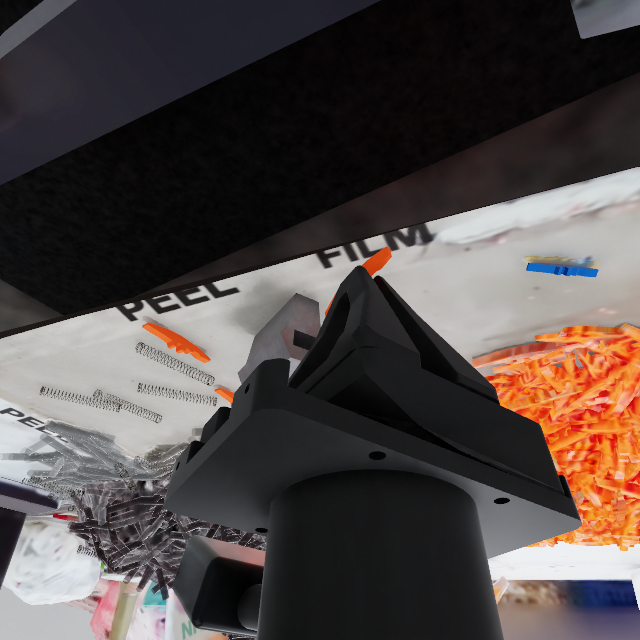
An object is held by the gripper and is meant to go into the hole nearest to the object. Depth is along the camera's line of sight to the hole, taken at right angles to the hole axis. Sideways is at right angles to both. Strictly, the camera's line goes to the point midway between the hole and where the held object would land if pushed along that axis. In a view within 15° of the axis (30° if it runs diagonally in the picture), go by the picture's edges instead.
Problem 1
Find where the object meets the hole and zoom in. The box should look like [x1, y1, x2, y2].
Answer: [260, 310, 360, 410]
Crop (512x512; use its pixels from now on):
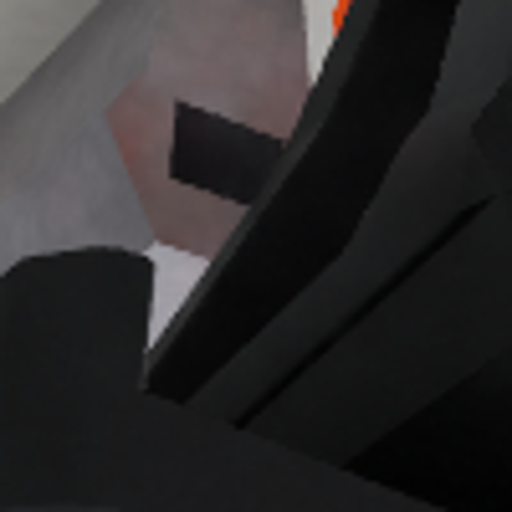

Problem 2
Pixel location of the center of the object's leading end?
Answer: [339, 37]

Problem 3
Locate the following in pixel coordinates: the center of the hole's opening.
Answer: [227, 158]

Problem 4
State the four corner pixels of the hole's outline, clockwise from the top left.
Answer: [176, 99], [284, 140], [279, 218], [168, 177]

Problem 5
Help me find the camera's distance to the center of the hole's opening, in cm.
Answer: 22.5 cm

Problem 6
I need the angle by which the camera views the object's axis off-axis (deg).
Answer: 51 deg

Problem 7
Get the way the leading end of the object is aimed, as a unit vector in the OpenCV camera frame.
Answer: [-0.54, 0.55, 0.64]

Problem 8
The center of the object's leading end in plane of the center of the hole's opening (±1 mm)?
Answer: no

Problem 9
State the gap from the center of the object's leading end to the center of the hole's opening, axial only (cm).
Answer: 1.79 cm

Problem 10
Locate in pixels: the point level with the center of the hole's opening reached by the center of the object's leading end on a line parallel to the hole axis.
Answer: [241, 124]

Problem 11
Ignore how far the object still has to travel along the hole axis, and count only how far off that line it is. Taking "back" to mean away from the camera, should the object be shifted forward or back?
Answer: forward

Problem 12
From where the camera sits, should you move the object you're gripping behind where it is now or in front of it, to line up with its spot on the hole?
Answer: In front

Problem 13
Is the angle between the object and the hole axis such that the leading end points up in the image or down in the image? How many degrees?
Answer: down, 3 deg

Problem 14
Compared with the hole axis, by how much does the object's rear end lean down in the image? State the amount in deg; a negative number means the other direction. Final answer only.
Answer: -3

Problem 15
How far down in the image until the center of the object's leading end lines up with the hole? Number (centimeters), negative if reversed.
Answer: 0.17

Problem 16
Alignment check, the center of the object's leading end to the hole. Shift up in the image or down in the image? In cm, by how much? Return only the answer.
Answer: down, 0.17 cm

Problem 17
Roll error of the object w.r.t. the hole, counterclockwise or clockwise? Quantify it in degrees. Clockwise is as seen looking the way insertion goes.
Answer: counterclockwise, 5 deg

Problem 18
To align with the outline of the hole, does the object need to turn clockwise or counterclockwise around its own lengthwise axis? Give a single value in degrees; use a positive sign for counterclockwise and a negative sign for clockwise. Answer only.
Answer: -5

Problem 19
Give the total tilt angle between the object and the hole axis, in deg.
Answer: 6 deg

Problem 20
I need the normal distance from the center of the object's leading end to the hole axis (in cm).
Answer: 0.46 cm
